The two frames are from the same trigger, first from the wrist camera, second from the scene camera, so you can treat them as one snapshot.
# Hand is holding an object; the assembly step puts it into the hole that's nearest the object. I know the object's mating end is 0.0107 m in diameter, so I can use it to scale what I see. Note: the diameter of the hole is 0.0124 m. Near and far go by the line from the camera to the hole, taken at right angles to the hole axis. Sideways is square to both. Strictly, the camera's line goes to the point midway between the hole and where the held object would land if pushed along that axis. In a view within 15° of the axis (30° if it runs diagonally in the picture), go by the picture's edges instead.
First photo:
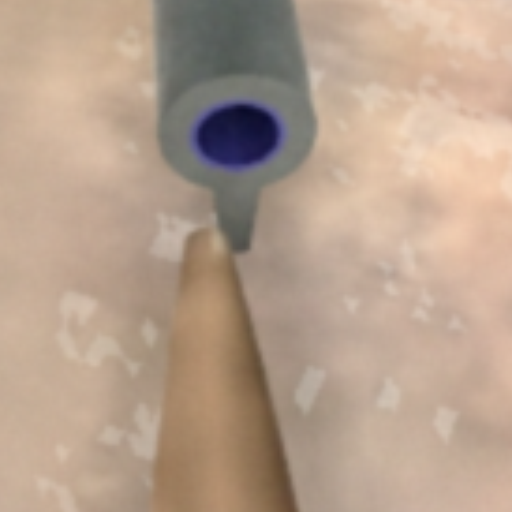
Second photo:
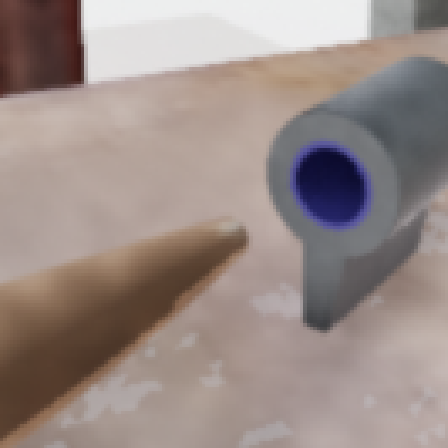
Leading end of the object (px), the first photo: [206, 237]
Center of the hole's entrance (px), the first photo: [238, 136]
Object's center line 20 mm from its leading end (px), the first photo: [213, 347]
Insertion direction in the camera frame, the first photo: [-0.04, -0.74, 0.67]
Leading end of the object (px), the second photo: [235, 234]
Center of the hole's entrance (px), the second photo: [330, 186]
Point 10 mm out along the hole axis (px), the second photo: [296, 209]
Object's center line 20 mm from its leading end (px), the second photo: [146, 284]
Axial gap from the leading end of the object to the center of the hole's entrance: 17.2 mm
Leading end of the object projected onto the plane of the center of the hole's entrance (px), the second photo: [297, 194]
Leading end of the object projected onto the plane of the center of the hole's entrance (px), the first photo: [199, 153]
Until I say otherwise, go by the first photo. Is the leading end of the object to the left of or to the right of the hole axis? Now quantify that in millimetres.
Left, 6.0 mm
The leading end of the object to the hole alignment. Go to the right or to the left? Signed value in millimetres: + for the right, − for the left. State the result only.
6.0
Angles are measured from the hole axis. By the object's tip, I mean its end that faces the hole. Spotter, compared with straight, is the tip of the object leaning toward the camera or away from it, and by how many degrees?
Away from the camera, 1.9°
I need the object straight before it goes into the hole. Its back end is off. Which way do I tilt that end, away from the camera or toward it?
Away from the camera.
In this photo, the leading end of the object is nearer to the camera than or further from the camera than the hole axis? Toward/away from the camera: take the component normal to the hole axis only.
Further
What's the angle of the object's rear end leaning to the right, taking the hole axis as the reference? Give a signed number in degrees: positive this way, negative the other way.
-0.6
